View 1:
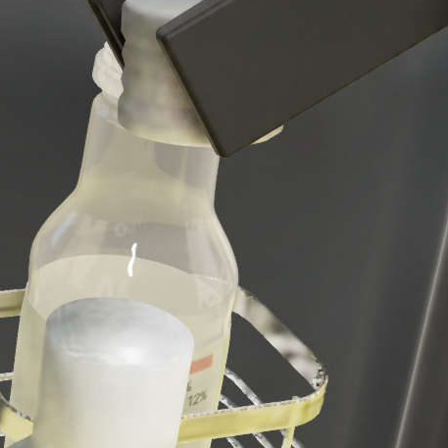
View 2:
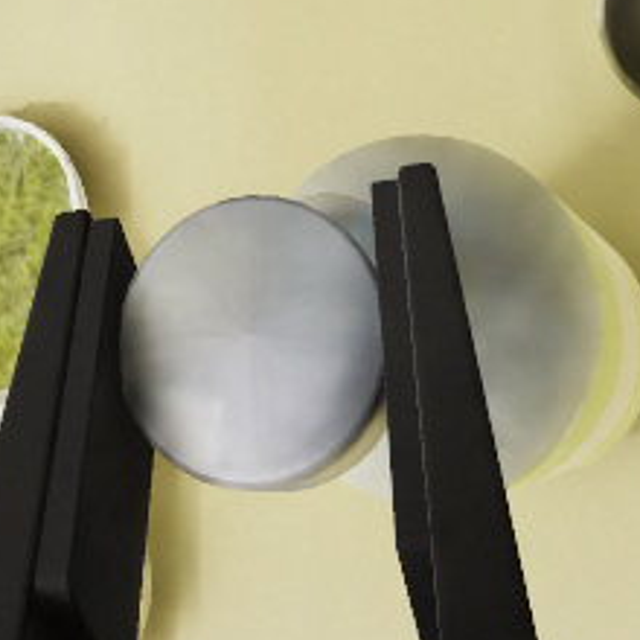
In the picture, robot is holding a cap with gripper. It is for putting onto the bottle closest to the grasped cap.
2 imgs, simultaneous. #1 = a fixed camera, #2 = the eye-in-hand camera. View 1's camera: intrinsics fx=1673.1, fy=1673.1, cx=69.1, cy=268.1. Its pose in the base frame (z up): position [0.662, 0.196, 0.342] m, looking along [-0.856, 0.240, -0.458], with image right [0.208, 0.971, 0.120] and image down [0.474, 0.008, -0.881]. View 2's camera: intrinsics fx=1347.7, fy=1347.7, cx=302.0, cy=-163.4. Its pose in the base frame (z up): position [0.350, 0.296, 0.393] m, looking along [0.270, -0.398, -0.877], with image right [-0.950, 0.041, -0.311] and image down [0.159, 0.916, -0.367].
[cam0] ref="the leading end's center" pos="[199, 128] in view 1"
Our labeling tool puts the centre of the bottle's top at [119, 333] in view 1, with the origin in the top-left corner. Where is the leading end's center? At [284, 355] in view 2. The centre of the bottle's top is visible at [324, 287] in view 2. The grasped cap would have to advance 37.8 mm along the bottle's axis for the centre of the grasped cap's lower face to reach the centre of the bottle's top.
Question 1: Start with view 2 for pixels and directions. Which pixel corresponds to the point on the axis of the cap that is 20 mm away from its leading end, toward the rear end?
[254, 337]
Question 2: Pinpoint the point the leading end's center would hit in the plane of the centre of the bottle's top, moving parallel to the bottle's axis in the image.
[370, 363]
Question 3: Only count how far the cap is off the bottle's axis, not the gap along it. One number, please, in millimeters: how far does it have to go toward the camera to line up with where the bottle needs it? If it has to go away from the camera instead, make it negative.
-8.5 mm
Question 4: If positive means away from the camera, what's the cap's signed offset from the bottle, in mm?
-8.5 mm
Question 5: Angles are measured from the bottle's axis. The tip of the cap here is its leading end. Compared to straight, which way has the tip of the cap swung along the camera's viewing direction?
Away from the camera
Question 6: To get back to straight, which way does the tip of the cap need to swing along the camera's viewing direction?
Toward the camera
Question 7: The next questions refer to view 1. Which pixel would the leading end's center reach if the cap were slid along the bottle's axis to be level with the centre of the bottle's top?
[167, 316]
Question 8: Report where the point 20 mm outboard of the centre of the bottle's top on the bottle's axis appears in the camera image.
[135, 235]
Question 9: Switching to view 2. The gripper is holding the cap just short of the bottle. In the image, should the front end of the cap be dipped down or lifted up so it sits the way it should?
up
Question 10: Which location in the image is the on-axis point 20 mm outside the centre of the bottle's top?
[280, 276]
